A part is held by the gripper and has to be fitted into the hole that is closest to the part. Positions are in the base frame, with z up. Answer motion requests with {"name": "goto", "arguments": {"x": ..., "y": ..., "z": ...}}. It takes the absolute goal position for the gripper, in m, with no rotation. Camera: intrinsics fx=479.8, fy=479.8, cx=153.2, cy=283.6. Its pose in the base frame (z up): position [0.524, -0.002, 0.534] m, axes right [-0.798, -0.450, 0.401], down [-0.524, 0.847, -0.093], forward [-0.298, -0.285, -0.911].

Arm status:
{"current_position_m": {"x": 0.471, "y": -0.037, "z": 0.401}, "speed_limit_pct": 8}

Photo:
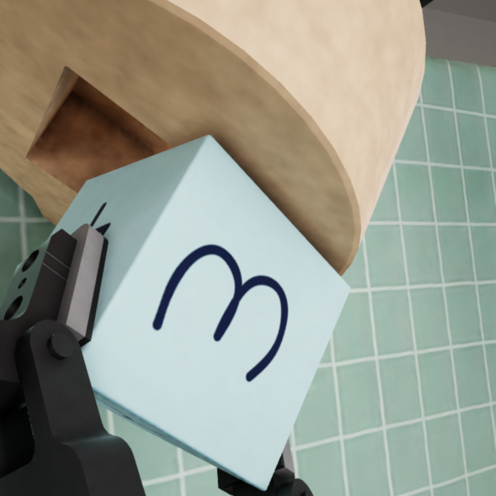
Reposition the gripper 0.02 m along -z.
{"name": "goto", "arguments": {"x": 0.471, "y": -0.037, "z": 0.381}}
